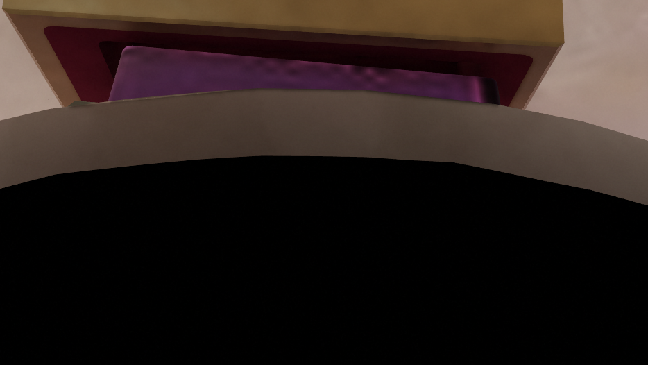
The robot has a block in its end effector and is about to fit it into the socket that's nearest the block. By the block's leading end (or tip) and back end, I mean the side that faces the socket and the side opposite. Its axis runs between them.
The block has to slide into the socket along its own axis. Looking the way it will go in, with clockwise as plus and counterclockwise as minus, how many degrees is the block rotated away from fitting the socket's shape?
+2°
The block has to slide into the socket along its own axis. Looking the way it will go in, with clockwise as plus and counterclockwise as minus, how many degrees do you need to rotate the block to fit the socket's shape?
-2°
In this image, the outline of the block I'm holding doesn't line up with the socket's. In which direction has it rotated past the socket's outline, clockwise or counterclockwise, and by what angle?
Clockwise, 2°.
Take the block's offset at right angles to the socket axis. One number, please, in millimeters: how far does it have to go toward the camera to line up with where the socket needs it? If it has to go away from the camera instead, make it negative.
-3 mm
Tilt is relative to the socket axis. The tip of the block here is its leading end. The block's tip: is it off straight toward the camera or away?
Away, by 23°.
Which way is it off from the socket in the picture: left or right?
Right
